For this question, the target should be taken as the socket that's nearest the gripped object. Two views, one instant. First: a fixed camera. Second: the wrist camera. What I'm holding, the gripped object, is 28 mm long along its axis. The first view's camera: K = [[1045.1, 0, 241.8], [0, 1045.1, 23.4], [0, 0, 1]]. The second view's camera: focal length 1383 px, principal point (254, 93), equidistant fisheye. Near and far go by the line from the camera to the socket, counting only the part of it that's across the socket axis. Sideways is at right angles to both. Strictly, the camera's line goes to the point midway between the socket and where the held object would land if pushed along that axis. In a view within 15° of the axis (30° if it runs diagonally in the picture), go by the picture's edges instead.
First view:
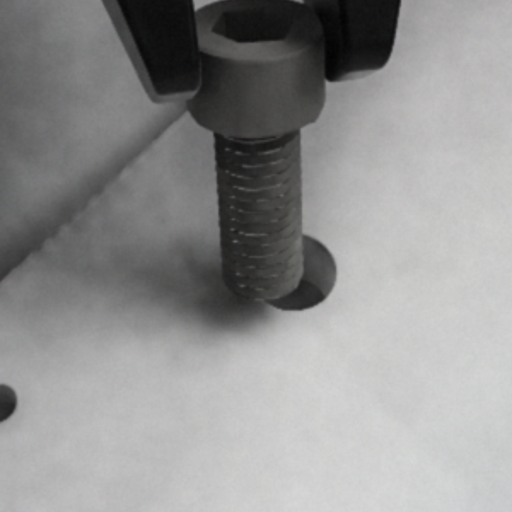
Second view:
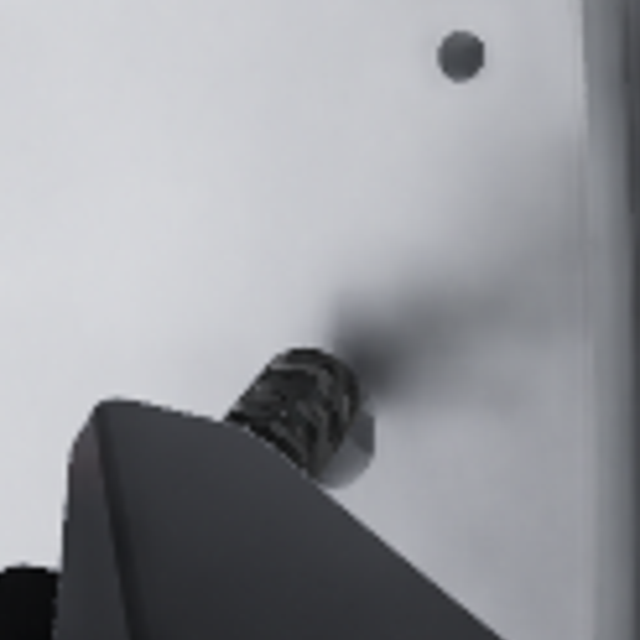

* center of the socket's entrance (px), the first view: (292, 270)
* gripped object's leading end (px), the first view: (262, 275)
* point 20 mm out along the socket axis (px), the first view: (299, 156)
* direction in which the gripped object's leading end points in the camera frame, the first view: [0.04, 0.89, 0.45]
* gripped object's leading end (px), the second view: (311, 393)
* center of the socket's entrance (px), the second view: (325, 432)
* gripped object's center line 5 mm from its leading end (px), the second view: (290, 422)
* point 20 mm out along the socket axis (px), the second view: (165, 491)
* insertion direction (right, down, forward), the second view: [0.59, -0.01, 0.81]
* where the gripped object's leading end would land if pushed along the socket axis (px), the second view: (333, 385)
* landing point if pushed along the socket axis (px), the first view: (262, 291)

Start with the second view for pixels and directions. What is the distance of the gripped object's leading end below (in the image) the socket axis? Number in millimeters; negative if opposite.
-3.3

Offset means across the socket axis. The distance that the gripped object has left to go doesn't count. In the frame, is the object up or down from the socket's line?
It's up from the line in the frame.

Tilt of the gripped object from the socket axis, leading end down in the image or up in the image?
up

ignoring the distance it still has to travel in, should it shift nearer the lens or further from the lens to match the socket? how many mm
further from the lens, 2.2 mm

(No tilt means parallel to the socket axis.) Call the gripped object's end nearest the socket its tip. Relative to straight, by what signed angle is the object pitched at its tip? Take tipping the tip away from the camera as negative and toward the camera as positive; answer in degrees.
-9°

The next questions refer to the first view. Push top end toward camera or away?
toward

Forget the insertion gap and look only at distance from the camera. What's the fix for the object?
Move it away from the camera.

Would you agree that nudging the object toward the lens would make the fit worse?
Yes
